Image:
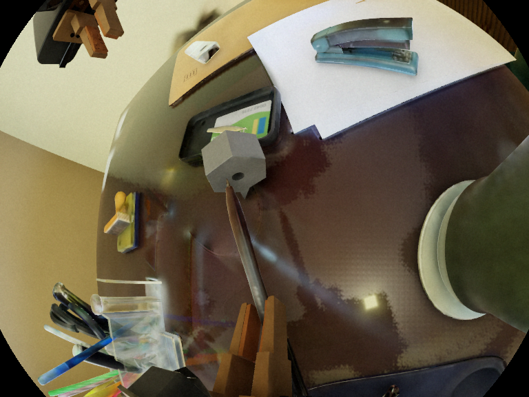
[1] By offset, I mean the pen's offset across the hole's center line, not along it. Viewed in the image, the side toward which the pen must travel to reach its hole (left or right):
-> Right

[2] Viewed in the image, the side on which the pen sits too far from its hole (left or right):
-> Left

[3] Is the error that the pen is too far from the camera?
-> No

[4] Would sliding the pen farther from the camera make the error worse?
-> No

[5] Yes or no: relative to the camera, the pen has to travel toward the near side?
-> No
